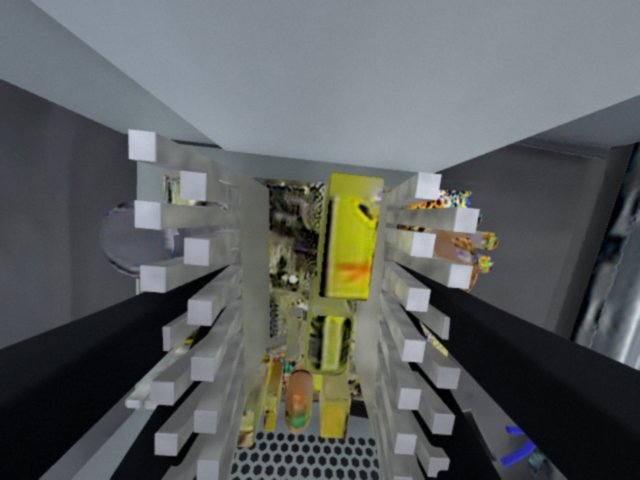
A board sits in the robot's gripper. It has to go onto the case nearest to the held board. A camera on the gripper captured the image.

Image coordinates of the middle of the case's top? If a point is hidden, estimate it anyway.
(277,297)
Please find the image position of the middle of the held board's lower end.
(314,298)
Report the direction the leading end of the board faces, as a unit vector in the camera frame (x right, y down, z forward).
[-0.02, -0.12, 0.99]
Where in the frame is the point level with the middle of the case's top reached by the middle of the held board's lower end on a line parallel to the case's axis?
(314,294)
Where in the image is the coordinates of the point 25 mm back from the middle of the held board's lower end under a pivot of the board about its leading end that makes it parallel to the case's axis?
(314,326)
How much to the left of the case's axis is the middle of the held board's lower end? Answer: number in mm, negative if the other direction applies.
-18.1
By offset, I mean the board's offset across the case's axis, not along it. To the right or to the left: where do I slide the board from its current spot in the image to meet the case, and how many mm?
To the left, 18.1 mm
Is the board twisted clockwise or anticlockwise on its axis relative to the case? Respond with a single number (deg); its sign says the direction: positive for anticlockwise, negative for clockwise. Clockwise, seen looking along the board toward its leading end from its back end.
3
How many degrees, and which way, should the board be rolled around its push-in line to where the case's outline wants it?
3° clockwise.
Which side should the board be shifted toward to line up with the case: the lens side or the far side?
the far side
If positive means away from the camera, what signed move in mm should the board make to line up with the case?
+5.3 mm
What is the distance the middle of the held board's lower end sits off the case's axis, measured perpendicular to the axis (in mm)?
18.9 mm
